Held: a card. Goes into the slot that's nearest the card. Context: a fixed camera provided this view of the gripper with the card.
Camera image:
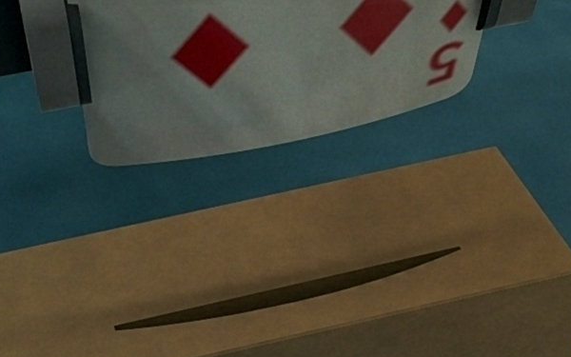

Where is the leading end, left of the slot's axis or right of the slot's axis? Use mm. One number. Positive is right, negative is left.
+0.4

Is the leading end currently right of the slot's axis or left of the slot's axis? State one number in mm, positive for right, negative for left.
+0.4

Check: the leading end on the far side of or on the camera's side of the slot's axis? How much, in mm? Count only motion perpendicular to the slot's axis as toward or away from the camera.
0.3 mm to the far side

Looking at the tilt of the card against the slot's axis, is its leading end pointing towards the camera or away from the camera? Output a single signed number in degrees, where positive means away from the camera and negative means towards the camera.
+18

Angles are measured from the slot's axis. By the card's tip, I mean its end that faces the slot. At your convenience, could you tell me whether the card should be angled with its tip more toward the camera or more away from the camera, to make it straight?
Toward

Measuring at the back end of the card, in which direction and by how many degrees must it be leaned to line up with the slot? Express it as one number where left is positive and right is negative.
+5°
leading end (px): (285, 134)
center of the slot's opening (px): (293, 293)
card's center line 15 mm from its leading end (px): (290, 63)
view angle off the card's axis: 38°
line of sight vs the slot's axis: 49°
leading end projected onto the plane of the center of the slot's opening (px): (295, 291)
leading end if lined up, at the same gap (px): (282, 136)
